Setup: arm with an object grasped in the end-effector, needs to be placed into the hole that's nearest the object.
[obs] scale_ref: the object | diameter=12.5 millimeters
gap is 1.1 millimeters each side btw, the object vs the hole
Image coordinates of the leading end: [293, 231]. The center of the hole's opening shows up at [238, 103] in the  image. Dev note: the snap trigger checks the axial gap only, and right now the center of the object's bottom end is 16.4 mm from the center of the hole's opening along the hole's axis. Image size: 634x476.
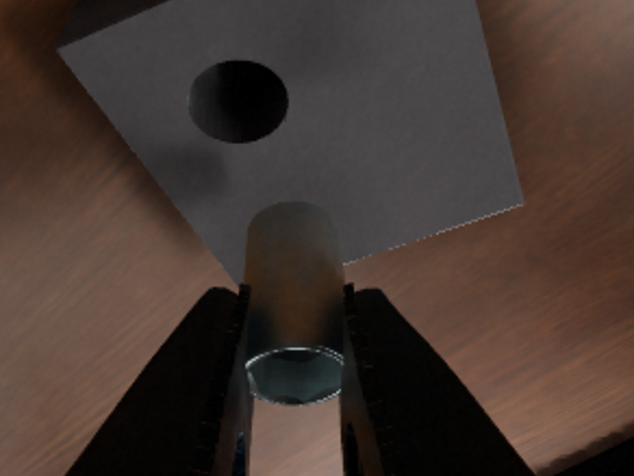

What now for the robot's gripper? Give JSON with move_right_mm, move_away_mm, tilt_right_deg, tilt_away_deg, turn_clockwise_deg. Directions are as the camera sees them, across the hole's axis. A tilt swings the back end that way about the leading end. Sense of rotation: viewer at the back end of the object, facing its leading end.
{"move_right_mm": -6.5, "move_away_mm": -10.1, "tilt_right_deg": 4, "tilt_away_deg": -1, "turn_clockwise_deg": 0}
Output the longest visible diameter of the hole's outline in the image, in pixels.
101
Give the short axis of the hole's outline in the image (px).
83
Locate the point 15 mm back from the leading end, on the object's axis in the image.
[295, 332]
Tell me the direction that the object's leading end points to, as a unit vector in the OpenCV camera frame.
[-0.01, -0.59, 0.81]
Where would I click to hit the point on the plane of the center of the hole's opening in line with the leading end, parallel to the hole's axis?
[284, 154]
